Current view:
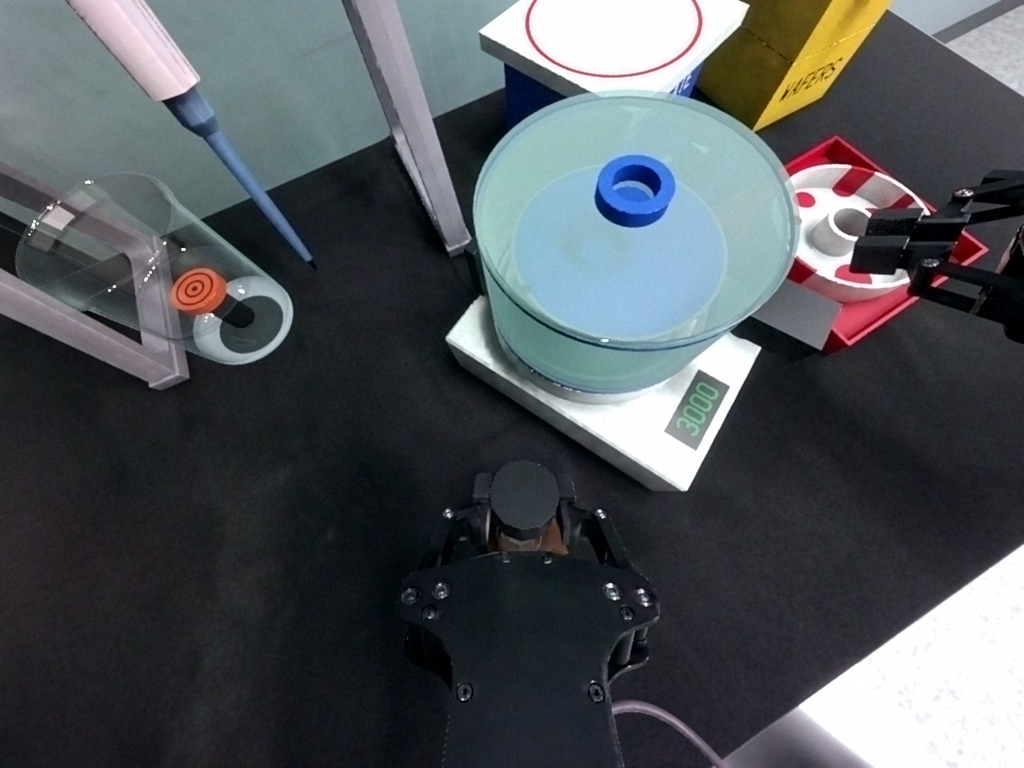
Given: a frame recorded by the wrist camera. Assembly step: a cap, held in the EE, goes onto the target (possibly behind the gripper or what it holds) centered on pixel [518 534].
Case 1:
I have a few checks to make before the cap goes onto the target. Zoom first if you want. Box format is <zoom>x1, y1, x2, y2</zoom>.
<zoom>440, 430, 590, 580</zoom>
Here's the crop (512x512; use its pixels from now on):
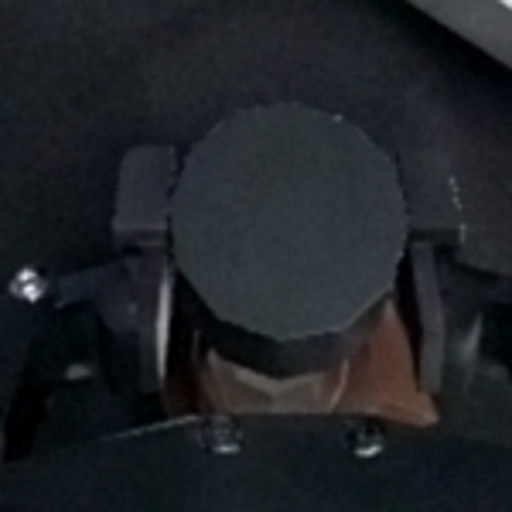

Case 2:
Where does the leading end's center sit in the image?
[284, 263]

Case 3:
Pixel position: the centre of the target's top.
[269, 357]

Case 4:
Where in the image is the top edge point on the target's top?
[268, 277]

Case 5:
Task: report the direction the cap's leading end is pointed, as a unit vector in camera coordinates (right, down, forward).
[0.00, 0.61, 0.79]

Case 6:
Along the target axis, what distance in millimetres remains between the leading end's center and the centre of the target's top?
Hard to tell when looking along the axis: about 0 to 18 mm. A side view would help.

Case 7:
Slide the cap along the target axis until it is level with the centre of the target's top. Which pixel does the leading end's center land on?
[285, 260]

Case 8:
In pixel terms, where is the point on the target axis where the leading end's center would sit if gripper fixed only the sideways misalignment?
[266, 366]

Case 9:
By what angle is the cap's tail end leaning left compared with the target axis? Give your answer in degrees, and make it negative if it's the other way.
-3

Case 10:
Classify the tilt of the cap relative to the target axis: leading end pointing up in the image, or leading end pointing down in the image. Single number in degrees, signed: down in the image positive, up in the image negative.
+20

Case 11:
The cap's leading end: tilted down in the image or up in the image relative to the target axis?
down

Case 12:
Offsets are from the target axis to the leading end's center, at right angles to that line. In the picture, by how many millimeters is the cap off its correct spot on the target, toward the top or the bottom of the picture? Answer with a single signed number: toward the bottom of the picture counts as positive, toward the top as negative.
-15.1 mm

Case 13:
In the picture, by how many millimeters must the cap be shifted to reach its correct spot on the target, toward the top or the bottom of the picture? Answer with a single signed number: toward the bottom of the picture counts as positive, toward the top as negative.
+15.1 mm

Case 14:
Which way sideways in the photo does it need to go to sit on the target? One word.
left

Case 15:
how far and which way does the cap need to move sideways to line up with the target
2.8 mm left

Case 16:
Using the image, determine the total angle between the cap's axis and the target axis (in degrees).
21
